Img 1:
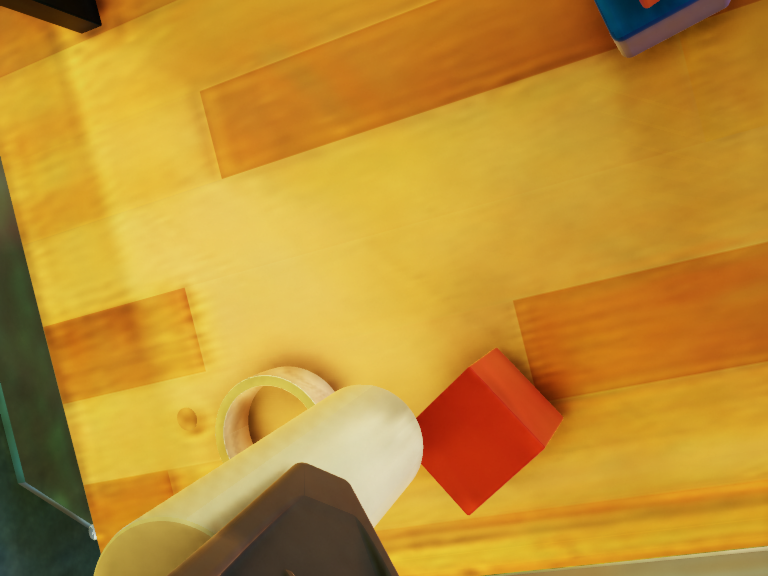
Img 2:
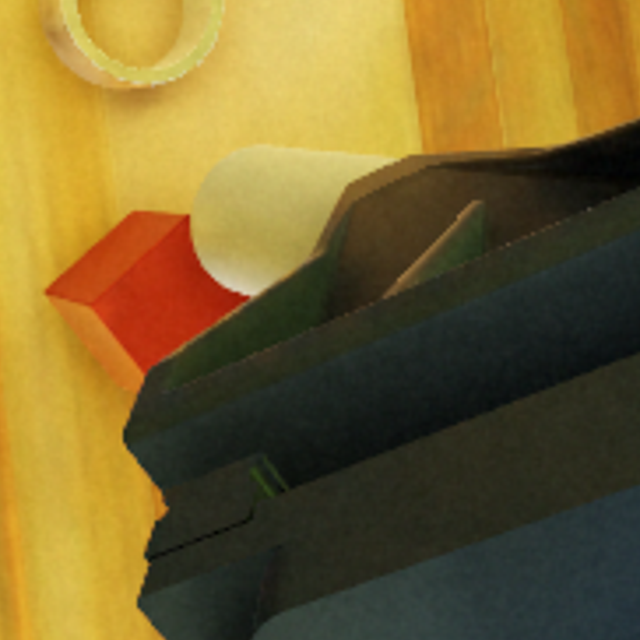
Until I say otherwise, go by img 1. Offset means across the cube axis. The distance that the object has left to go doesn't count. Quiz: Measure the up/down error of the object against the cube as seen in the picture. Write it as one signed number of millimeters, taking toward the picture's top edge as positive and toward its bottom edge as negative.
+3.8 mm

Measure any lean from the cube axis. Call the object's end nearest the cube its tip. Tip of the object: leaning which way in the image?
Left

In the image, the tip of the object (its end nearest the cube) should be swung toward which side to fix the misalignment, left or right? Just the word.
right

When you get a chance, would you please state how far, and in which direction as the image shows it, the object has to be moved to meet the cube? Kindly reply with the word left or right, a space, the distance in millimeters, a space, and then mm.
right 19.8 mm
